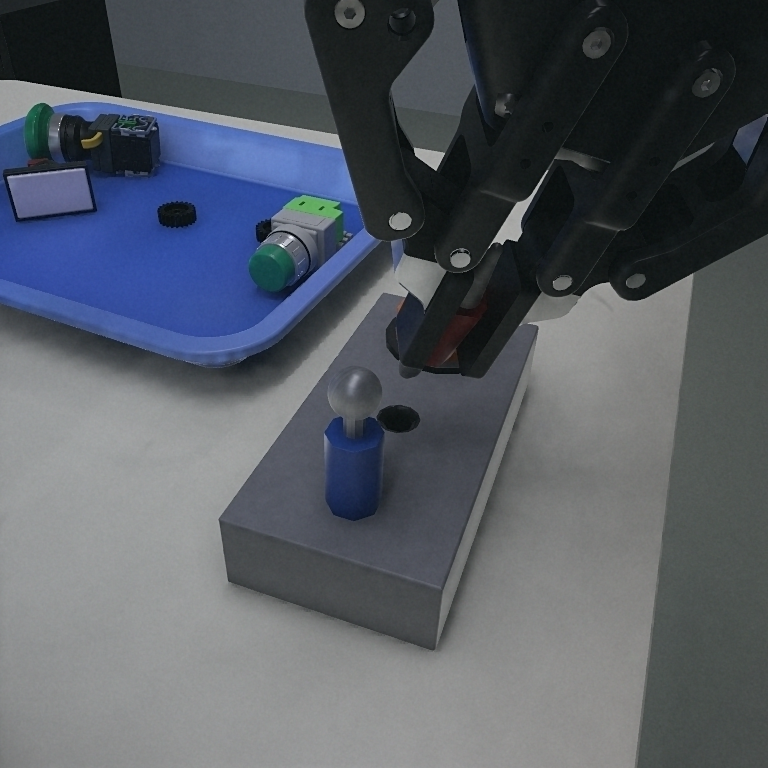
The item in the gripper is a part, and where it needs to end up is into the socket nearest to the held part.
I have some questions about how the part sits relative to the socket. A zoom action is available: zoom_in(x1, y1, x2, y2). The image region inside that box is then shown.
zoom_in(350, 340, 460, 450)
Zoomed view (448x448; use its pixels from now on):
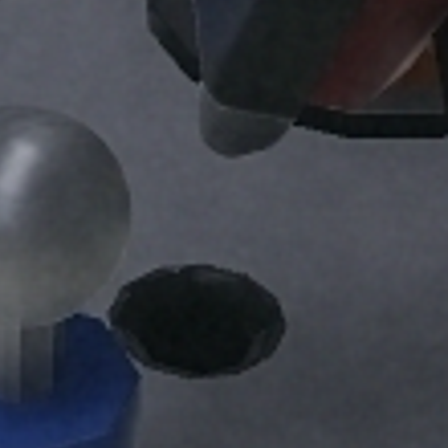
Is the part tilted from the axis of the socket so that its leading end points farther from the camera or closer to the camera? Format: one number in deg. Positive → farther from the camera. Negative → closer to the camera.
21
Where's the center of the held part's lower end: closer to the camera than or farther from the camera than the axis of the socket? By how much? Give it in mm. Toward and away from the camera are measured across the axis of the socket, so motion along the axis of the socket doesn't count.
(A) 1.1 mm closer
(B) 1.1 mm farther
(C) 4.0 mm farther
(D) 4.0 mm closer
B
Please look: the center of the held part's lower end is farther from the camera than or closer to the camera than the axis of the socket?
Farther
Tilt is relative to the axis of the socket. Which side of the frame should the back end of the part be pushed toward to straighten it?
Left
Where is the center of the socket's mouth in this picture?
(196, 320)
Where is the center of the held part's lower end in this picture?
(225, 132)
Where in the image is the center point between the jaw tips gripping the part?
(355, 37)
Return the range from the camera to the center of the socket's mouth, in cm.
26.0 cm
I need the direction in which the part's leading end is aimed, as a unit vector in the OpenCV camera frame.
[-0.34, 0.48, 0.81]
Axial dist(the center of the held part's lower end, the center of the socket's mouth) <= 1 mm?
No
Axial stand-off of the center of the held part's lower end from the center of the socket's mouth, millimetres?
19.3 mm
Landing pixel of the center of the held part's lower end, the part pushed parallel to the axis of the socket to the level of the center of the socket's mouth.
(213, 312)
